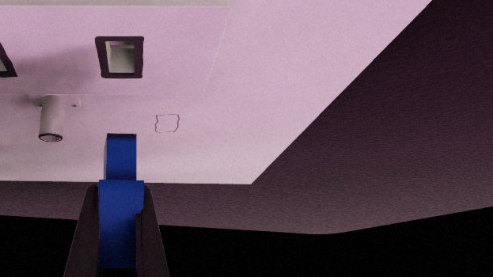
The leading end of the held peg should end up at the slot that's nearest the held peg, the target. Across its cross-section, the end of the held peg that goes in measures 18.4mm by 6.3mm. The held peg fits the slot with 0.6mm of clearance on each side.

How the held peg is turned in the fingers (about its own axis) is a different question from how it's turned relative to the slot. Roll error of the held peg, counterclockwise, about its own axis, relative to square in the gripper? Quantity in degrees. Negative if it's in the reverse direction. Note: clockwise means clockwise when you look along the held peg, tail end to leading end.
-5

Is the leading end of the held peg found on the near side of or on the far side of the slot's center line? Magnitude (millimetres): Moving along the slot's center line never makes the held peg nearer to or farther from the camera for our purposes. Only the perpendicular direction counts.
near side, 5.9 mm

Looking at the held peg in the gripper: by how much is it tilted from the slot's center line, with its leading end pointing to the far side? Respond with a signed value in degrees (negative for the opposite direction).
-5

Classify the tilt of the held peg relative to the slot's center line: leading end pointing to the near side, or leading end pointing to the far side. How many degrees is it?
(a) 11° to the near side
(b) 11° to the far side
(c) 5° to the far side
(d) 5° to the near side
d

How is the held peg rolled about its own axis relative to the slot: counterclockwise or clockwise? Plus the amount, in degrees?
clockwise, 6°
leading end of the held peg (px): [119, 142]
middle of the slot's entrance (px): [120, 59]
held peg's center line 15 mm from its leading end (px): [118, 209]
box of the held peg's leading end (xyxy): [104, 133, 136, 150]
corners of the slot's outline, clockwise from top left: [104, 41], [134, 41], [134, 75], [108, 75]
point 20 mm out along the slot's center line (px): [118, 130]
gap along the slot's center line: 24.8 mm
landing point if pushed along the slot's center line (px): [121, 48]
